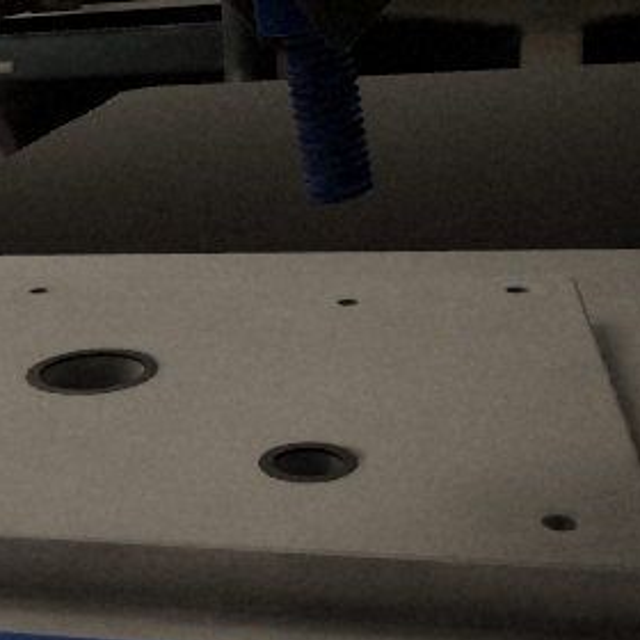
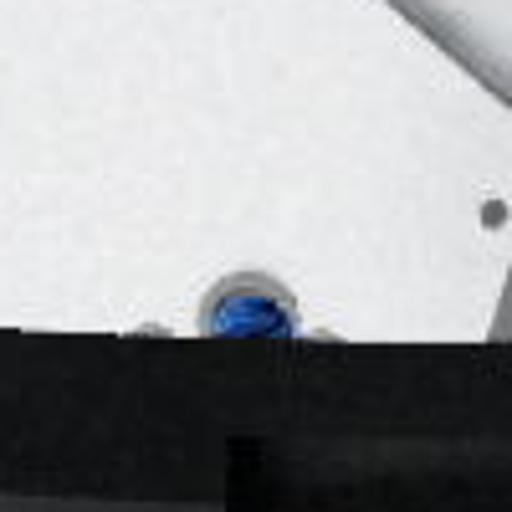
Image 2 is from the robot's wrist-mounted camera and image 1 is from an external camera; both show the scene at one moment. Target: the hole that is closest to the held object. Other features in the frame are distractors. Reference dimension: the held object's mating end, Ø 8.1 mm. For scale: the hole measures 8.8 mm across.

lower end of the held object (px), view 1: (340, 194)
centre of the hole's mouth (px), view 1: (307, 461)
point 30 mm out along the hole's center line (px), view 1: (301, 232)
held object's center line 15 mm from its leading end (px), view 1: (320, 69)
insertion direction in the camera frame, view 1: [0.08, 0.95, 0.30]
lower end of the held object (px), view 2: (252, 332)
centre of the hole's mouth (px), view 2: (248, 321)
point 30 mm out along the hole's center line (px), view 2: (242, 371)
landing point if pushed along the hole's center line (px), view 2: (258, 281)
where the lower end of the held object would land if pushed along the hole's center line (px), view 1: (345, 455)
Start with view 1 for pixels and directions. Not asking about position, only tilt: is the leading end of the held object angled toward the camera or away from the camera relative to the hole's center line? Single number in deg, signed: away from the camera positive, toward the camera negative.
+2
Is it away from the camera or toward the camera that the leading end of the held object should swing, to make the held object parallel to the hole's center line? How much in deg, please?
toward, 2°
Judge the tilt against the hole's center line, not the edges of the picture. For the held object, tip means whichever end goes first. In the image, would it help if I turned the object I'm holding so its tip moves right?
No
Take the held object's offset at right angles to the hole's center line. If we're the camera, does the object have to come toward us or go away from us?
toward us
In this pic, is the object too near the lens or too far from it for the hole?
Too far
